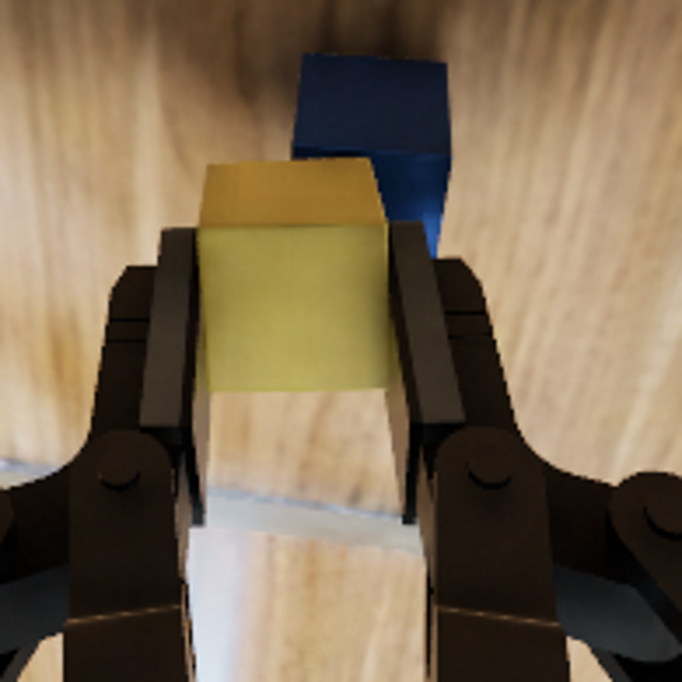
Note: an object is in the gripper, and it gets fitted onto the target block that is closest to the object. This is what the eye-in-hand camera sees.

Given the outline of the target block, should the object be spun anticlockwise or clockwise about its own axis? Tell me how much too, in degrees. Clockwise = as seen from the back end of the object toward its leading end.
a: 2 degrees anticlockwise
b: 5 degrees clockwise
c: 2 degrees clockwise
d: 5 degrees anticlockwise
b
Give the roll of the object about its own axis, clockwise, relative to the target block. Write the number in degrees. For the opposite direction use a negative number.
-5
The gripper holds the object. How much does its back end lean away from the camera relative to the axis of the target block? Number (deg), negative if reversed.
-23
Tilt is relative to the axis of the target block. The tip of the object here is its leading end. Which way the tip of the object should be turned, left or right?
It should be turned to the right.
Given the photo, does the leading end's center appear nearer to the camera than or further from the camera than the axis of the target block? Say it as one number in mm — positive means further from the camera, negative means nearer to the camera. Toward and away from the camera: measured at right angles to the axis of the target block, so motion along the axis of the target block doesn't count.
+0.6
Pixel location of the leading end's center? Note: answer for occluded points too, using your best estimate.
(290, 234)
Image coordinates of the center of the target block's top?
(365, 208)
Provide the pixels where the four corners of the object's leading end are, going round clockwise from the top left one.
(205, 162), (369, 156), (372, 305), (214, 309)
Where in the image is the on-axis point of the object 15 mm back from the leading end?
(292, 276)
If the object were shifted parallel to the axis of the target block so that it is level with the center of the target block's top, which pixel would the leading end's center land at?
(293, 205)
